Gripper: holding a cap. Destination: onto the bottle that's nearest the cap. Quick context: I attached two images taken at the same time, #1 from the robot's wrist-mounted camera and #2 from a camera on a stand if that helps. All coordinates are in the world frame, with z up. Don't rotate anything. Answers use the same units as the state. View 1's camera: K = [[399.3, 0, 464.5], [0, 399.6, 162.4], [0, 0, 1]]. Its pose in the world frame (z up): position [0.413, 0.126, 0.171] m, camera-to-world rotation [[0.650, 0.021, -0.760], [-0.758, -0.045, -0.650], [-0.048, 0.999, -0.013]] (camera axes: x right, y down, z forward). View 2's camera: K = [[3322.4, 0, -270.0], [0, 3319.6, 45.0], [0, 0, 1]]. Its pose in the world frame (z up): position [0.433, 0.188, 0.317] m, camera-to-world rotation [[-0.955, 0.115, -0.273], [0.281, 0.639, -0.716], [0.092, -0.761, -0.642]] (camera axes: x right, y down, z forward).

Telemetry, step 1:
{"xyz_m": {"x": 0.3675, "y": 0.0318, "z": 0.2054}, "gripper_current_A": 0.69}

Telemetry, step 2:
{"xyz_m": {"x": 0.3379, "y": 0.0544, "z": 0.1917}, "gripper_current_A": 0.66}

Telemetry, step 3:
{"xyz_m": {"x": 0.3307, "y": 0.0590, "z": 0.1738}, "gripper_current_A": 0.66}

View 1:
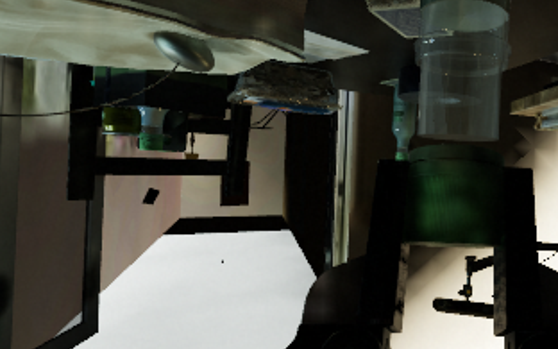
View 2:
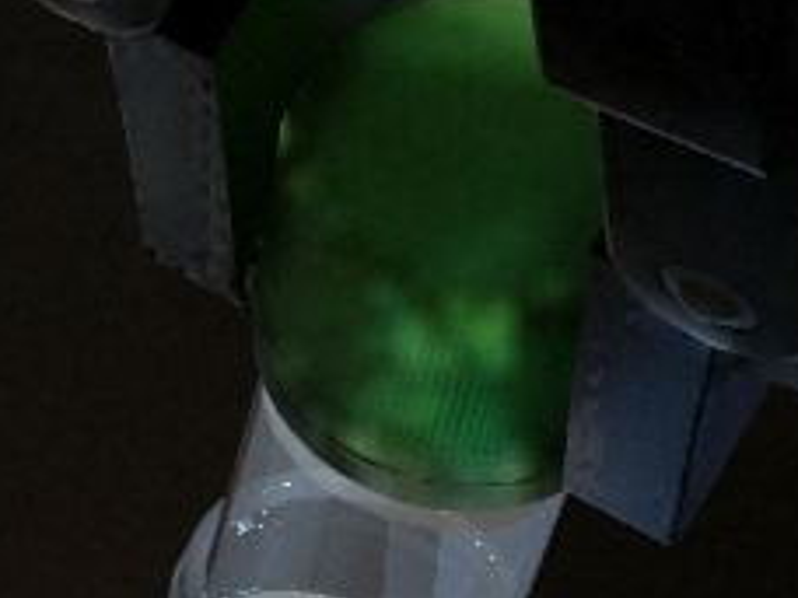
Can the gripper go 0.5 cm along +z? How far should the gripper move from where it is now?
{"x": 0.0000, "y": 0.0000, "z": 0.0050}
